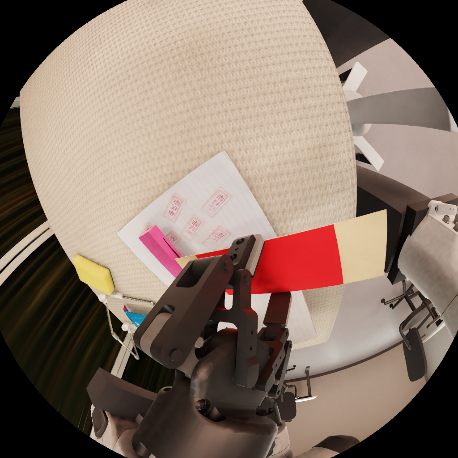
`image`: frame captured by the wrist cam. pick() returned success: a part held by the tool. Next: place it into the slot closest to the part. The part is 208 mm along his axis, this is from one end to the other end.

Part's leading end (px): (191, 278)
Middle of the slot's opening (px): (180, 258)
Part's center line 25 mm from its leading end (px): (205, 277)
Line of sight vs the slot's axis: 33.1°
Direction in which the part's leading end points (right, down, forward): [-0.80, 0.23, 0.55]
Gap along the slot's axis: 9 mm
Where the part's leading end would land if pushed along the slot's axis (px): (187, 278)
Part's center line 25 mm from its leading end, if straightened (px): (204, 277)
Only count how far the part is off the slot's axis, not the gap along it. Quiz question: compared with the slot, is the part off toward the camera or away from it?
Away from it
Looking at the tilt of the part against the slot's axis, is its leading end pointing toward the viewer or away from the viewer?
Toward
